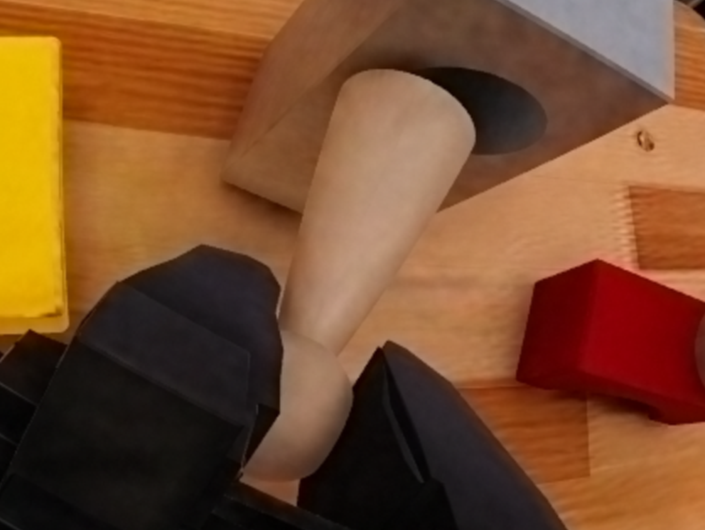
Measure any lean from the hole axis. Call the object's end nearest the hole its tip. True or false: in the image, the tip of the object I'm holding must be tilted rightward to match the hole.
False
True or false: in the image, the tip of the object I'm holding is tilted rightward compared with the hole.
True
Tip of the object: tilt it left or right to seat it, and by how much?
Left by 7.9°
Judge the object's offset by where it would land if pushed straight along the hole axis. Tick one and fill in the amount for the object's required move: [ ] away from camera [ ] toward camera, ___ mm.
Away from camera, 1.1 mm
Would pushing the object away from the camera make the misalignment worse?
No
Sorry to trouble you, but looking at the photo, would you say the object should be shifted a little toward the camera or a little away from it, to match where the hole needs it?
away
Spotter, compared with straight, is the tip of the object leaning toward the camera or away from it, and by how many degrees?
Away from the camera, 8.0°
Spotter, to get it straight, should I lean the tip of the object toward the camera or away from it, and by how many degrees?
Toward the camera, 8.0°
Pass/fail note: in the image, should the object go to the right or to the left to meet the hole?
To the right
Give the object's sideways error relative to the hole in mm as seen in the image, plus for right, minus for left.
-9.4 mm
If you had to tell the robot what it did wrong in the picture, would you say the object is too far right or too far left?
I'd say it's too far left.
